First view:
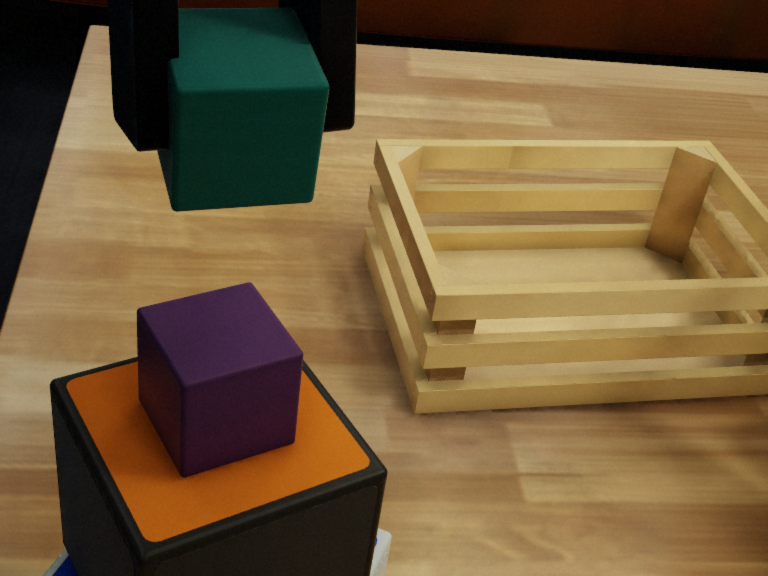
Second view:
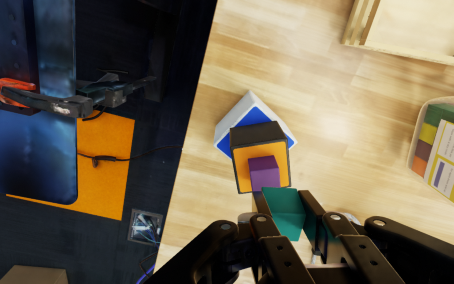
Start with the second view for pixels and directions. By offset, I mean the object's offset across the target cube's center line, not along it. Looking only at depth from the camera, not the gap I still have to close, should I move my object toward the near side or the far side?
Toward the far side.

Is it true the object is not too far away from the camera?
Yes

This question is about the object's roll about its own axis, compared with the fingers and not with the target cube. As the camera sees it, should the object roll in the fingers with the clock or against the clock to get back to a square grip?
against the clock

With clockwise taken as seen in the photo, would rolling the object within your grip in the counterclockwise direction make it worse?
No

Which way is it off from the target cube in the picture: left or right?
Right

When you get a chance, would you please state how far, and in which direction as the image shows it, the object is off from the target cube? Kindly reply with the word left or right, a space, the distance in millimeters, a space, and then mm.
right 4.2 mm

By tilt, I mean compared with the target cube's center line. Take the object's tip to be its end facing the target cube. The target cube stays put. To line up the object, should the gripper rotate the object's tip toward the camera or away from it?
Rotate the tip 6.2° away from the camera.

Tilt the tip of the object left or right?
Left

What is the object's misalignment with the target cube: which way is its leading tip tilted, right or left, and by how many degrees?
Right, 2.0 degrees

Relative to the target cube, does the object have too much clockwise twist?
Yes.

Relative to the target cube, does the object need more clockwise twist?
No.
